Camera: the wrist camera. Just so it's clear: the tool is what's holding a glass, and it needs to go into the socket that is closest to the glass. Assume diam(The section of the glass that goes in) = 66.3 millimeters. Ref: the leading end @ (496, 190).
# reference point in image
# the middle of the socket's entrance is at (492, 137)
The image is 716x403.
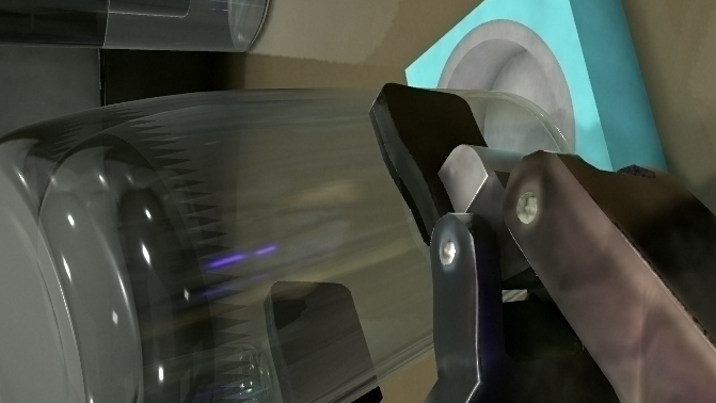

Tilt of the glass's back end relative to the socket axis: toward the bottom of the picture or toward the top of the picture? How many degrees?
down, 5°

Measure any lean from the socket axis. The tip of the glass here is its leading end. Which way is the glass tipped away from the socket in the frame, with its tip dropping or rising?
rising

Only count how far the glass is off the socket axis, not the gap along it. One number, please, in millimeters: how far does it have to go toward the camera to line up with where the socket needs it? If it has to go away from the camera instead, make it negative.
-20.6 mm

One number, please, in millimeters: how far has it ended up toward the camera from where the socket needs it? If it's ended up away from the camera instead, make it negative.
+20.6 mm

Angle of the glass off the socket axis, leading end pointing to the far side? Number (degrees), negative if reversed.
16

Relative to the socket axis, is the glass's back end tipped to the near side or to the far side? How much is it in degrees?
near side, 16°

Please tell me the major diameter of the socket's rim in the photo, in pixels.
194 px

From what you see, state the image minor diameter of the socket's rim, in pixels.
121 px

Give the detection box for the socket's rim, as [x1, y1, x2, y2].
[439, 38, 560, 232]

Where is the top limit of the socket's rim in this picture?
(486, 40)

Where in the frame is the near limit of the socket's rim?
(560, 128)

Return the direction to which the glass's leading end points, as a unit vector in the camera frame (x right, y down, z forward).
[0.58, -0.14, 0.80]

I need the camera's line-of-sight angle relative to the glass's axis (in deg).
37°

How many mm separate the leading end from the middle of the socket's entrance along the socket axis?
15.5 mm

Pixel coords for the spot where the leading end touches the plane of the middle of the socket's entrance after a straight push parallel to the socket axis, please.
(532, 186)
